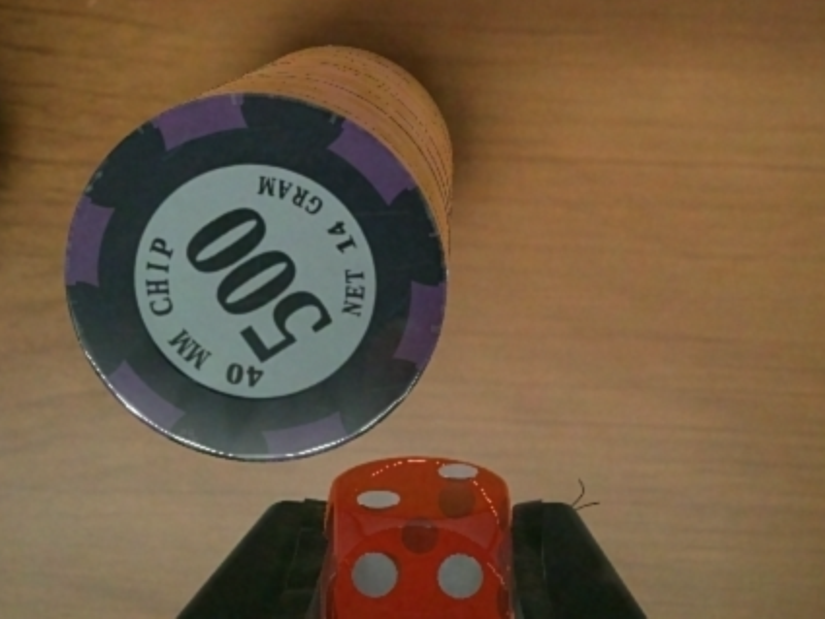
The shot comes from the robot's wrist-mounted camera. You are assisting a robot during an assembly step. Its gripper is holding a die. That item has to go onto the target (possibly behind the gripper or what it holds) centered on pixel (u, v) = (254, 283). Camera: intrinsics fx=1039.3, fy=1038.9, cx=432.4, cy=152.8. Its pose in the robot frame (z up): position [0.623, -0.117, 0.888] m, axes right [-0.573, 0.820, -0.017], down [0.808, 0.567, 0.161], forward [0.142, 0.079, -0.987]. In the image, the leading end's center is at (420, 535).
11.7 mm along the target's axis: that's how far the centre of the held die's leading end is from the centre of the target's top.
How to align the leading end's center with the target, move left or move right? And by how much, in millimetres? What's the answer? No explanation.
left, 22.5 mm
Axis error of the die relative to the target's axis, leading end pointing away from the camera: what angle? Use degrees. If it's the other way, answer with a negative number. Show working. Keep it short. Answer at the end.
If it were straight, the die would be seen about 30° from end-on
It's seen about 23° from end-on
Its rear end leans 30 - 23 = 7° toward the camera, so its leading end points away from the camera
Answer: 7
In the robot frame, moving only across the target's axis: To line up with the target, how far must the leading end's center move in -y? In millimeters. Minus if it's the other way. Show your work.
Move right ≈ -22.5 mm, along [-0.33, 0.94, 0.00]
Move away from the camera ≈ -15.9 mm, along [0.94, 0.33, 0.00]
y: -22.5 × 0.94 + -15.9 × 0.33 = -26.4 mm
Answer: 26.4
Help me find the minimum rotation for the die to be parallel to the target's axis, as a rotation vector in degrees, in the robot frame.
[-3, 6, 0]
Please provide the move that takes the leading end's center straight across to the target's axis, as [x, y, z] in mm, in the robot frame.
[-7.5, -26.5, 0.0]
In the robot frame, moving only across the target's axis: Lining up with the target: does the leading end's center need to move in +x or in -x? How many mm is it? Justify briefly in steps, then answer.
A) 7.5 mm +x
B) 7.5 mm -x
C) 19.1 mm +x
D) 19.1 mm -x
Move right ≈ -22.5 mm, along [-0.33, 0.94, 0.00]
Move away from the camera ≈ -15.9 mm, along [0.94, 0.33, 0.00]
x: -22.5 × -0.33 + -15.9 × 0.94 = -7.5 mm
Answer: B
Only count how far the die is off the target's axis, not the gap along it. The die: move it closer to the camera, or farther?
Closer
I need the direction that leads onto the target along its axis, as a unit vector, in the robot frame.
[0.00, 0.00, -1.00]
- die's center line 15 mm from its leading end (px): (417, 612)
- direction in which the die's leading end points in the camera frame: [0.00, -0.05, 1.00]
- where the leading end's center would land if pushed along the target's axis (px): (423, 477)
